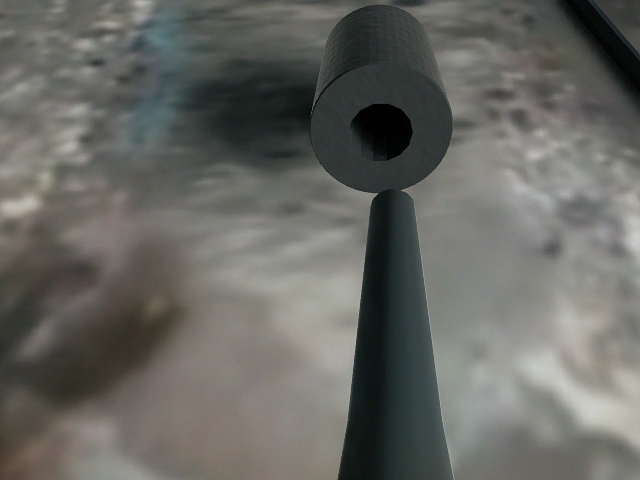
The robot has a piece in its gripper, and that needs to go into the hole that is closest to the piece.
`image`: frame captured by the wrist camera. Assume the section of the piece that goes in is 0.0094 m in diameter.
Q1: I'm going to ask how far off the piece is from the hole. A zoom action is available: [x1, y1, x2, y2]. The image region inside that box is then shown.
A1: [320, 80, 640, 400]
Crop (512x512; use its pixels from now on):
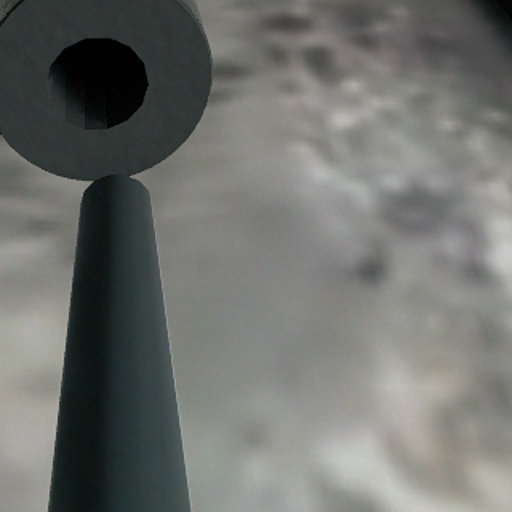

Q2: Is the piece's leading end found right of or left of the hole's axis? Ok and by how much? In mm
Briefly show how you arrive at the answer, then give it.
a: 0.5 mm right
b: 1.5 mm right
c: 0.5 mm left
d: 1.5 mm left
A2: Leading end at (116, 203), hole at (96, 85)
Gap along the axis ≈ 28.4 mm
Pushed straight in, it lands at (108, 87)
Its miss has a component of 11.4 px right
Scale that way ≈ 7.58 px/mm
Offset = 11.4 / 7.58 = 1.5 mm
So: b

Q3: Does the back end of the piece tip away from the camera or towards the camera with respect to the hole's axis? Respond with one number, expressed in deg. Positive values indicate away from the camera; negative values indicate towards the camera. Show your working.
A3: Leading end at (116, 203)
30 mm back along its center line: (118, 421)
If it were straight, that would be at (129, 405)
The difference has a component of 16.1 px away from the camera
At about 8.67 px/mm, that's 16.1 / 8.67 = 1.9 mm
Its back end leans asin(1.9 / 30) = 4° that way, so its leading end points towards the camera
So: 4

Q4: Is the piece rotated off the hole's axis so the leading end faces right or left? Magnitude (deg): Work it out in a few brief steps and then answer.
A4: Leading end at (116, 203)
30 mm back along its center line: (118, 421)
If it were straight, that would be at (129, 405)
The difference has a component of 11.9 px left
At about 12.43 px/mm, that's 11.9 / 12.43 = 1.0 mm
Its back end leans asin(1.0 / 30) = 2° that way, so its leading end points right
So: right, 2°
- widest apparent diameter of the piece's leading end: 72 px
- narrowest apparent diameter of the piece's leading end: 56 px
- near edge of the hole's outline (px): (93, 37)
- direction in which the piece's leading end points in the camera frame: [0.09, -0.64, 0.76]
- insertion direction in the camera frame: [0.07, -0.59, 0.80]
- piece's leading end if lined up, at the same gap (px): (101, 200)
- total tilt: 4°
